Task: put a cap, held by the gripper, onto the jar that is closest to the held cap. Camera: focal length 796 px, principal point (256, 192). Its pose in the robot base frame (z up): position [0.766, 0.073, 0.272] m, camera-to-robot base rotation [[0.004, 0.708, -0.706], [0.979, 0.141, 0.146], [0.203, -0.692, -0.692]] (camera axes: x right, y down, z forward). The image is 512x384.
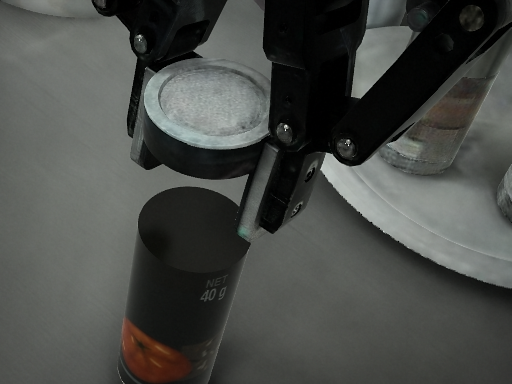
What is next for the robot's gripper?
Swing the cap's top 4.6° right, pivoting on its bottom. Move the cap 2 mm right and 7 mm to the far side. Then guide it straight on.
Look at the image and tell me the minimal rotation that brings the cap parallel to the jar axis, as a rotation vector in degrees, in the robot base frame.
[-5, 0, 0]
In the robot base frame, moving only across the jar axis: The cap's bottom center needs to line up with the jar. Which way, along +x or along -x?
-x
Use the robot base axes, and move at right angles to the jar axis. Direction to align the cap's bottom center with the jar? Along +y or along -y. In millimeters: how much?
+y, 3 mm
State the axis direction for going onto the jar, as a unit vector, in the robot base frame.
[0.00, 0.00, -1.00]
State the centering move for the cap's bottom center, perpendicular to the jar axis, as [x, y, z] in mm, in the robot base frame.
[-6.4, 2.8, 0.0]
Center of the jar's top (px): (195, 227)
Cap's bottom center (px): (210, 132)
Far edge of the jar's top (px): (204, 187)
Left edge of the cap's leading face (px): (143, 121)
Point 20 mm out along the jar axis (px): (204, 187)
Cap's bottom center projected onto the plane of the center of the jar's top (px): (186, 239)
